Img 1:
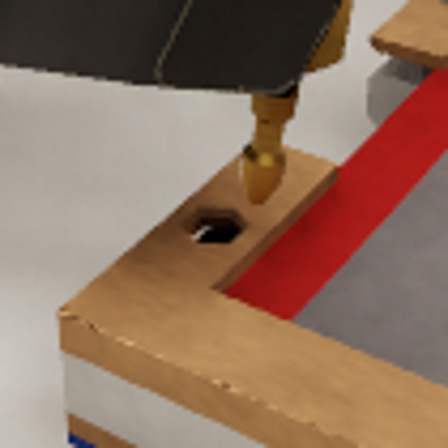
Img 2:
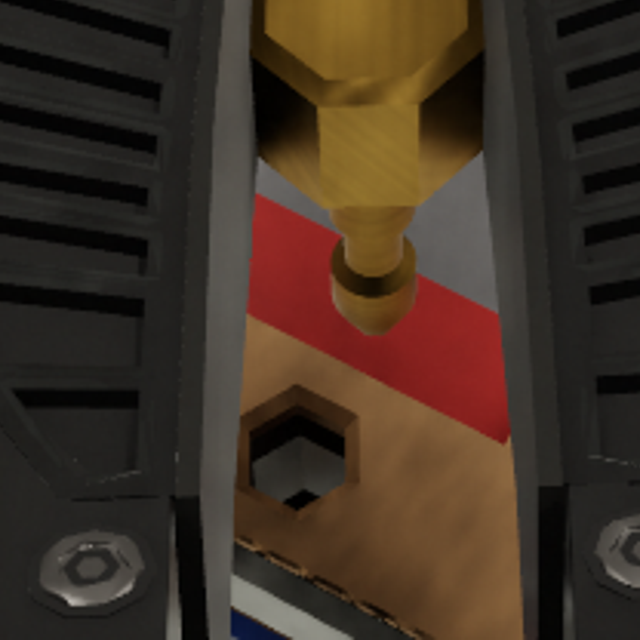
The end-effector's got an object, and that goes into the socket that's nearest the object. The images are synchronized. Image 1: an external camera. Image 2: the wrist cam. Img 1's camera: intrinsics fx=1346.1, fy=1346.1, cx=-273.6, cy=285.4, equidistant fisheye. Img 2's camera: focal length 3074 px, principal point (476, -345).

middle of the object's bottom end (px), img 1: (256, 201)
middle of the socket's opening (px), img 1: (215, 225)
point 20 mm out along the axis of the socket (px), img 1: (211, 103)
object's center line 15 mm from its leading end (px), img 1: (273, 106)
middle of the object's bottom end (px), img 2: (375, 322)
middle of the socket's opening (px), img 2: (296, 451)
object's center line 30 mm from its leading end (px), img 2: (368, 62)
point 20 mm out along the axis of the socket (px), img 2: (287, 337)
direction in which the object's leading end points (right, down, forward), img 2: [-0.01, 0.71, 0.70]
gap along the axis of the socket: 0.0082 m
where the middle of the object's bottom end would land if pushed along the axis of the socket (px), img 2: (376, 369)
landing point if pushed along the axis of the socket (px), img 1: (256, 250)
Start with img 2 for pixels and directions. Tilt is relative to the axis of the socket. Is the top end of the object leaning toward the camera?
No
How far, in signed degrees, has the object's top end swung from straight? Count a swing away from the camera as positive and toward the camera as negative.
+9.3°
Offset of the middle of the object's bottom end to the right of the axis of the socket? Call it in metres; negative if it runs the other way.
0.0061
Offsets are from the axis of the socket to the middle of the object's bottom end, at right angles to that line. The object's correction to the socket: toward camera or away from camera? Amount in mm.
Toward camera, 5.8 mm.
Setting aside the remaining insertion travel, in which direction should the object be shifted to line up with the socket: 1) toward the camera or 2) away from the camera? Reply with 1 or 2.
1
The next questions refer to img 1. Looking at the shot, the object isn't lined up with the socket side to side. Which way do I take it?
Left
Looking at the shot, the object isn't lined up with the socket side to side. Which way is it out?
Right
